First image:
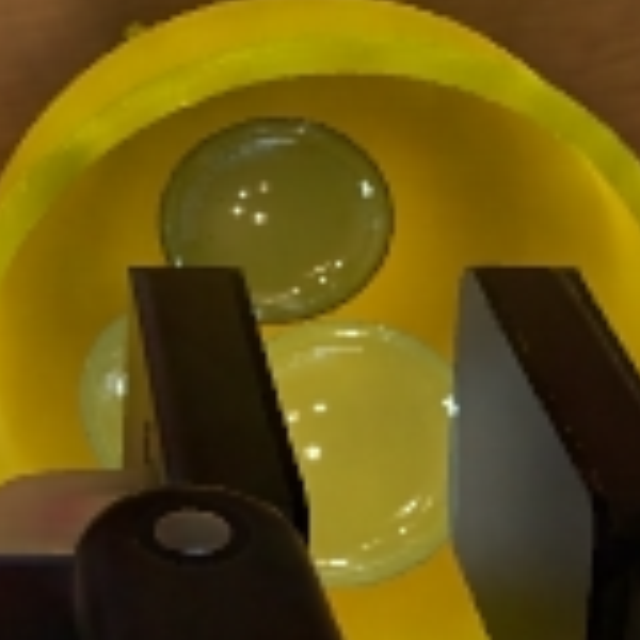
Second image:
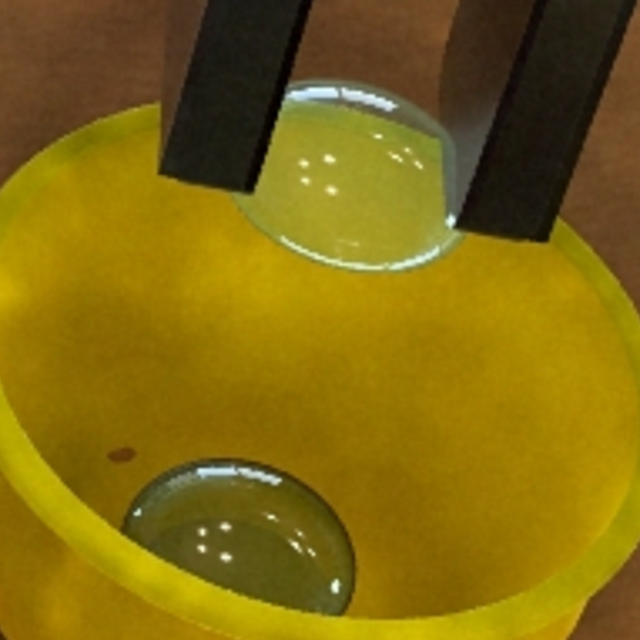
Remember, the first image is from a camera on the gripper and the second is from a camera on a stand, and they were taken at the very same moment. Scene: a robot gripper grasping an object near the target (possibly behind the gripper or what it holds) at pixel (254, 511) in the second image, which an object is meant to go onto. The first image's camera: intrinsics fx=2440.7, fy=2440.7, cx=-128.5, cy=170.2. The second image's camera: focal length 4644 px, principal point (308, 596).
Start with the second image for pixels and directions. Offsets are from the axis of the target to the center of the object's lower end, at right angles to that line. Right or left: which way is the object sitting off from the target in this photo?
left
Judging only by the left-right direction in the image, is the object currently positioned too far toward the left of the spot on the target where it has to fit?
Yes
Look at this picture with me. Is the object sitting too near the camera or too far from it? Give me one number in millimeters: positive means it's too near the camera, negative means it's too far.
-1 mm
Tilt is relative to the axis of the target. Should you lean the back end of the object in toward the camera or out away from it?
toward
